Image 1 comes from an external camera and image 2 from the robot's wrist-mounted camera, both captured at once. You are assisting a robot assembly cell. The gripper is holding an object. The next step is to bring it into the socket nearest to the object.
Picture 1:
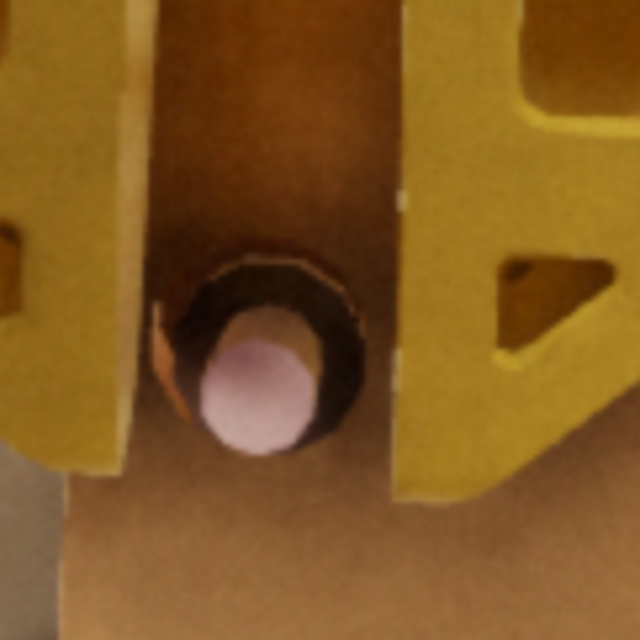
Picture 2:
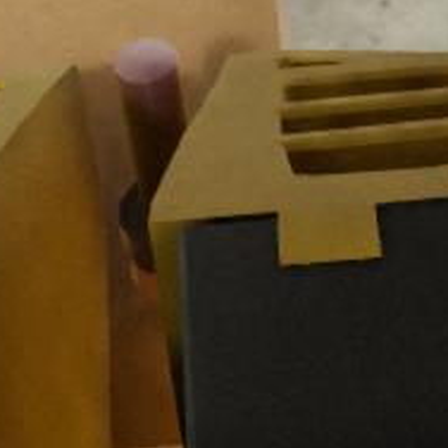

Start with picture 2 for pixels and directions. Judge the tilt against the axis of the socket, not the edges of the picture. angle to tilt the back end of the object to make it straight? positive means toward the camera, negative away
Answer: -3°
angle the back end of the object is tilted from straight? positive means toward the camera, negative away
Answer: +3°
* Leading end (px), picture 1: (270, 351)
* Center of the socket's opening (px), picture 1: (258, 340)
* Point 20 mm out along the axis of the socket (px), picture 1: (253, 412)
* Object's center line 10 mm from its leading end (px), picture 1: (266, 376)
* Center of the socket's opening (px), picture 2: (190, 258)
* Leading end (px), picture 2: (178, 234)
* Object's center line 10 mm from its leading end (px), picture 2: (159, 143)
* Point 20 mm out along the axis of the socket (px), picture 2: (149, 62)
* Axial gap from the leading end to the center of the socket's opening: 3 mm
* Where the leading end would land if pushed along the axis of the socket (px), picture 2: (183, 258)
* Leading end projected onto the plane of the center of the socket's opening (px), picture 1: (270, 342)
